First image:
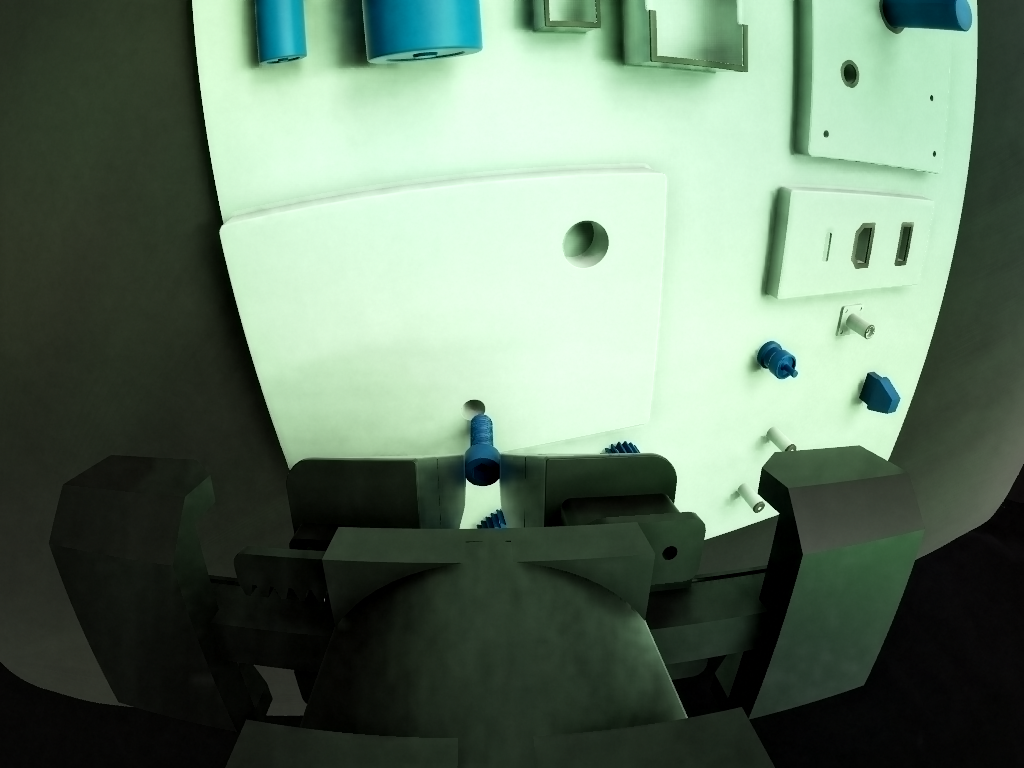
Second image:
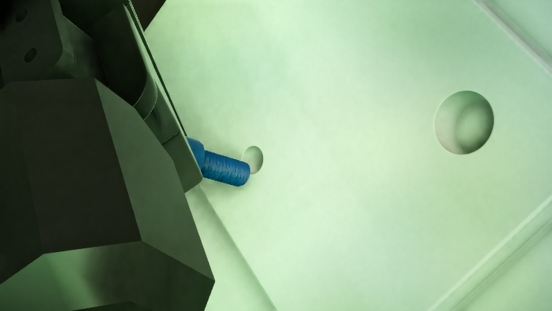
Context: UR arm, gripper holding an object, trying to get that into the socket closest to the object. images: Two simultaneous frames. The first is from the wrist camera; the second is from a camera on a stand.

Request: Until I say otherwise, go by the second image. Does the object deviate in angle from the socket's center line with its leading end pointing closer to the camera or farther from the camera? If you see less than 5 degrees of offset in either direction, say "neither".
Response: Closer

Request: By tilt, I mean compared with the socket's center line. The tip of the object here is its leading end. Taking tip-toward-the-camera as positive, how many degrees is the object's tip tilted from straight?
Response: 8 degrees

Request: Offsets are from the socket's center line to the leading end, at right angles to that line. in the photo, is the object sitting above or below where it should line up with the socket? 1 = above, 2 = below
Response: 2

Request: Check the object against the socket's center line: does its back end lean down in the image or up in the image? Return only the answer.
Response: Up

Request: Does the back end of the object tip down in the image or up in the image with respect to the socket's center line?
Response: Up
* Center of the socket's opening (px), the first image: x=473, y=410
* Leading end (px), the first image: x=481, y=423
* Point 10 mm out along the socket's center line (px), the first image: x=478, y=425
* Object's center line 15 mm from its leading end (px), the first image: x=482, y=447
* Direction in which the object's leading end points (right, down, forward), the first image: [-0.06, -0.51, 0.86]
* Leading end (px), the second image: x=241, y=174
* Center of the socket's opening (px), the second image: x=251, y=160
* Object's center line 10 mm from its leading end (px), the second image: x=218, y=167
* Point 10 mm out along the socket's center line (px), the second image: x=231, y=156
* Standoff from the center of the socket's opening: 2.5 mm
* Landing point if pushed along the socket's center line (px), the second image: x=246, y=175
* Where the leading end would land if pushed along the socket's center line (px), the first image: x=480, y=419

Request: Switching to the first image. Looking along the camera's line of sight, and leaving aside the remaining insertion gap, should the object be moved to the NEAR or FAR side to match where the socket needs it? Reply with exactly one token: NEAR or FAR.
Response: NEAR

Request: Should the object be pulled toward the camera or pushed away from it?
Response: pulled
